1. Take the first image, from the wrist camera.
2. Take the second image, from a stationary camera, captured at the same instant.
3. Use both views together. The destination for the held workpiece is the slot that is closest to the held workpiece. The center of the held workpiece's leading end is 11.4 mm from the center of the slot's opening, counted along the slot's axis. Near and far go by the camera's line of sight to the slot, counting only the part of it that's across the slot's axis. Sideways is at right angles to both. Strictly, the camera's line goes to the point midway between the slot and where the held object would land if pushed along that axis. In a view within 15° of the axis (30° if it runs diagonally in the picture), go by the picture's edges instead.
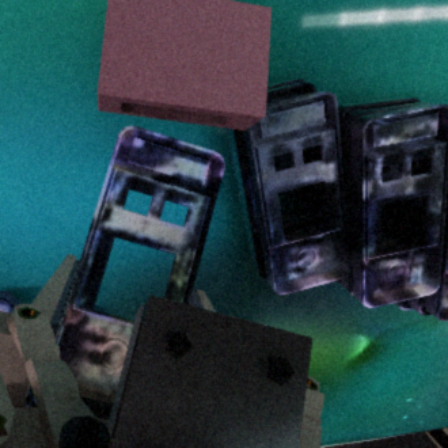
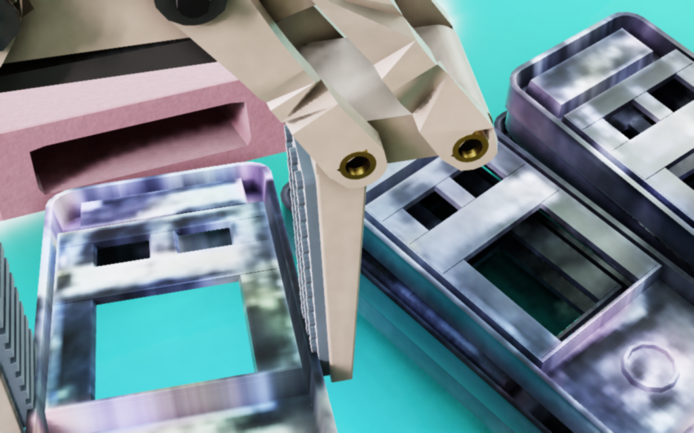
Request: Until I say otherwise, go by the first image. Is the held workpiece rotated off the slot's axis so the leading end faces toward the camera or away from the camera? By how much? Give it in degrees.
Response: Away, 1°
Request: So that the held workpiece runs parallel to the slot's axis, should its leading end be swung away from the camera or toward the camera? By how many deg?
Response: Toward, 1°
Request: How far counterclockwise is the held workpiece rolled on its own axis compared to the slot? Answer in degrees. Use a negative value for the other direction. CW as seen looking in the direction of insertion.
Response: 0
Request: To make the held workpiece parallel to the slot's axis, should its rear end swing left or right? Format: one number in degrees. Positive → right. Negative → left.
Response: +11
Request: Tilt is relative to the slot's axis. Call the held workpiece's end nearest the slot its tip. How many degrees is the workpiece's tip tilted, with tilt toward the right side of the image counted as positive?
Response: 11°
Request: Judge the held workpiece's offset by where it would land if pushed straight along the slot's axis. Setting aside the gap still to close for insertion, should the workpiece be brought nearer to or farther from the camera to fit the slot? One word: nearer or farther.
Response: nearer
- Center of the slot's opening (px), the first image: [178, 114]
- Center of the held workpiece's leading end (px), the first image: [174, 141]
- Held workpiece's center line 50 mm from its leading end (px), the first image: [147, 235]
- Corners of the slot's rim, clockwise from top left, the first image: [121, 101], [238, 118], [228, 125], [120, 111]
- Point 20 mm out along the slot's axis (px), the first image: [174, 154]
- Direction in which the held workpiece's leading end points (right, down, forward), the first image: [0.27, -0.95, 0.12]
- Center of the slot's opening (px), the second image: [144, 147]
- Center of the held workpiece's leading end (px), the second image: [162, 195]
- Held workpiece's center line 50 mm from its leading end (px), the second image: [170, 299]
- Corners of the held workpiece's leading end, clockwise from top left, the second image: [59, 190], [255, 159], [260, 200], [69, 230]
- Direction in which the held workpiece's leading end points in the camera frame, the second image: [-0.17, -0.48, 0.86]
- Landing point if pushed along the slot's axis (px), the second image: [152, 177]
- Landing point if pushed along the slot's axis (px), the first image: [175, 120]
